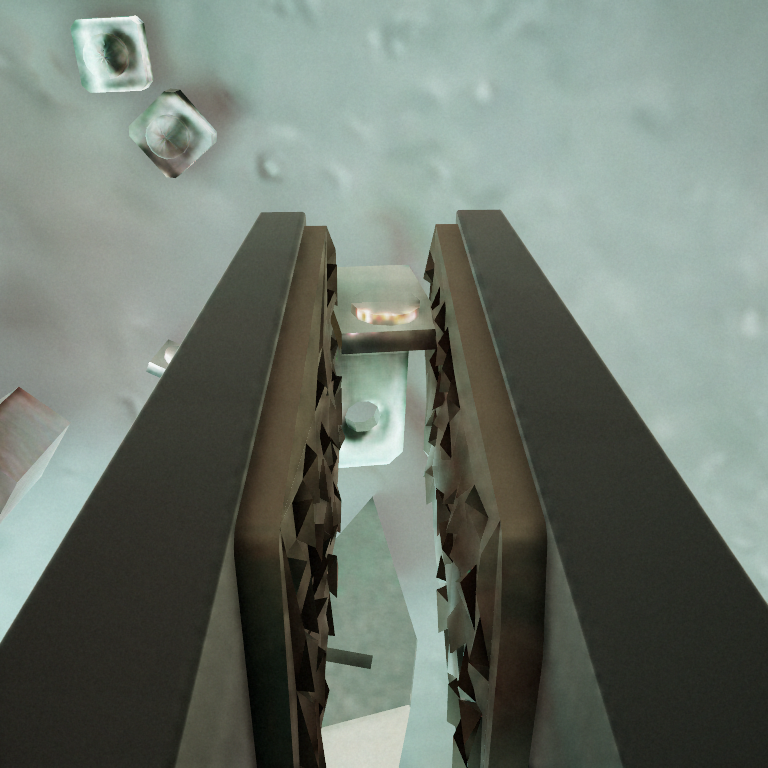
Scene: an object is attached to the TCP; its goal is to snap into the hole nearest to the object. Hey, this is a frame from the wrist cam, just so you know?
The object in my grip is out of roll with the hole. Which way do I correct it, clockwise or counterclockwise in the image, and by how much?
Clockwise, by 17.7°.
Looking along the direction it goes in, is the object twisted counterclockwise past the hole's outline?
Yes.
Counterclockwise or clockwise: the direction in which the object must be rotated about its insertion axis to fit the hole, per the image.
clockwise
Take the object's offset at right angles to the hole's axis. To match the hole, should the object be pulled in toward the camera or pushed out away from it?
Pushed out
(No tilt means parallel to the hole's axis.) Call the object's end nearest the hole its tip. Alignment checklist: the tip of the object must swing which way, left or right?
left
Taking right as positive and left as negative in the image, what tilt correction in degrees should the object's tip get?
-4.9°
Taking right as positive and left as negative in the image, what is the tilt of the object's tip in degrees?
4.9°
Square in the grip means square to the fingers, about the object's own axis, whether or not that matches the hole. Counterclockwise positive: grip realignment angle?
-10.4°
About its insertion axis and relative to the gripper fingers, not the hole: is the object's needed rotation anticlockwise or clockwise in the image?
clockwise
